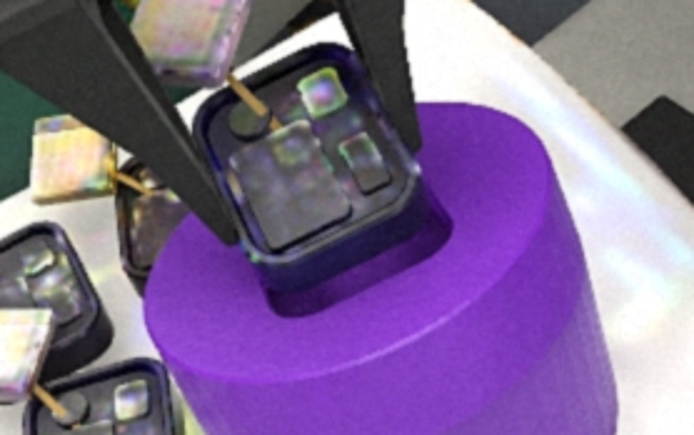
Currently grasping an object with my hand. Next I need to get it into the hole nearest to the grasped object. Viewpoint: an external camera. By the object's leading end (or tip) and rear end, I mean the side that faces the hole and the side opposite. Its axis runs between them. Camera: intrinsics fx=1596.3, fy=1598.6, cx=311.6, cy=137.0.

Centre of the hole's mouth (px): (341, 227)
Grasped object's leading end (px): (316, 179)
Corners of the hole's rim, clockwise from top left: (230, 216), (395, 136), (466, 240), (279, 332)
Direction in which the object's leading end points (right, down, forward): [0.26, 0.53, 0.81]
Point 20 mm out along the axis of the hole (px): (307, 155)
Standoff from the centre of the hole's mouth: 13.5 mm
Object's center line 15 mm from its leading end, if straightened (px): (290, 123)
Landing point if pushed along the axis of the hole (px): (339, 227)
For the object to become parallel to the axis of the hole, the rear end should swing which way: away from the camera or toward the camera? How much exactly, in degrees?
Away, 25.8°
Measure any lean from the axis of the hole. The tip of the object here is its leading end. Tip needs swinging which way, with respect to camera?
Toward the camera.
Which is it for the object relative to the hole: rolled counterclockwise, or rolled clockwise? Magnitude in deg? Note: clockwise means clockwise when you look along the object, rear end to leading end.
Clockwise, 0.8°
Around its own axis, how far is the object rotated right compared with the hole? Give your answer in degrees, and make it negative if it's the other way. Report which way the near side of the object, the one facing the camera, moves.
-0.8
